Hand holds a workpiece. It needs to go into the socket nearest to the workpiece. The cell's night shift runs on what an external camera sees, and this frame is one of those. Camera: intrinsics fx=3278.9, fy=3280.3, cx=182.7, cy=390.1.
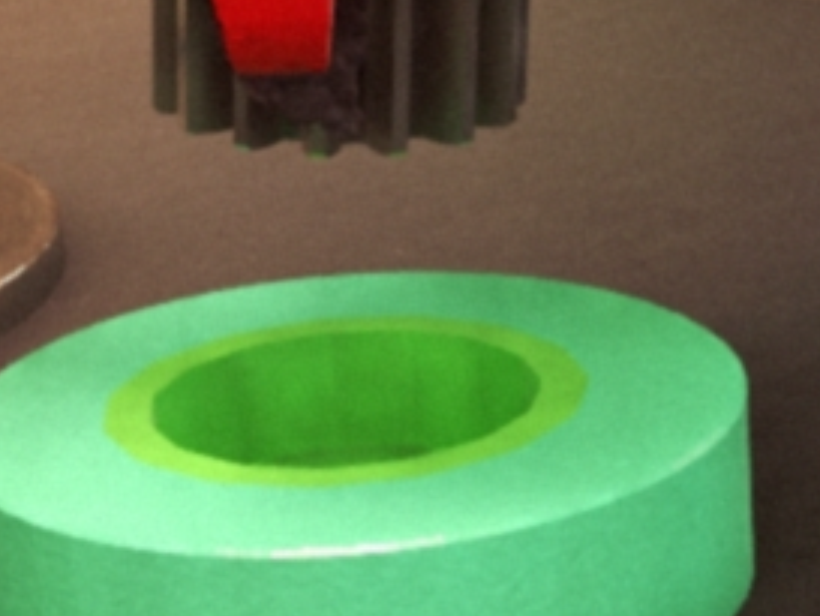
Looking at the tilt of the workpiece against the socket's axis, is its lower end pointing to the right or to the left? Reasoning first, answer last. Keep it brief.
Lower end at (337, 100)
10 mm back along its center line: (338, 15)
If it were straight, that would be at (330, 14)
The difference has a component of 8.2 px to the right
At about 8.9 px/mm, that's 8.2 / 8.9 = 0.9 mm
Its top leans asin(0.9 / 10) = 5° that way, so its lower end points to the left
Final answer: Left
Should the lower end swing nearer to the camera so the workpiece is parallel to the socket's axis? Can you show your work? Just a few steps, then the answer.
Lower end at (337, 100)
10 mm back along its center line: (338, 15)
If it were straight, that would be at (330, 14)
The difference has a component of 0.9 px nearer to the camera
At about 2.08 px/mm, that's 0.9 / 2.08 = 0.4 mm
Its top leans asin(0.4 / 10) = 2° that way, so its lower end points further from the camera
Final answer: Yes
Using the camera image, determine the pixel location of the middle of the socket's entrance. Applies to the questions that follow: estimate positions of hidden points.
(343, 395)
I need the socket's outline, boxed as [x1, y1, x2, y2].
[150, 330, 541, 467]
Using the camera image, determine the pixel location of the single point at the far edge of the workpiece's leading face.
(333, 47)
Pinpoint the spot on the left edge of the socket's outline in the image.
(148, 411)
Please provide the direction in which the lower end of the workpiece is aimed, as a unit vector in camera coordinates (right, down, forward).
[0.00, 0.93, 0.38]
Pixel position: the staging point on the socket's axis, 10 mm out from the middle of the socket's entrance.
(337, 315)
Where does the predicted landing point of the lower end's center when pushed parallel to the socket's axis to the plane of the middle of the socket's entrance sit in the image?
(360, 394)
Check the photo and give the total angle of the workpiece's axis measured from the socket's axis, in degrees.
6
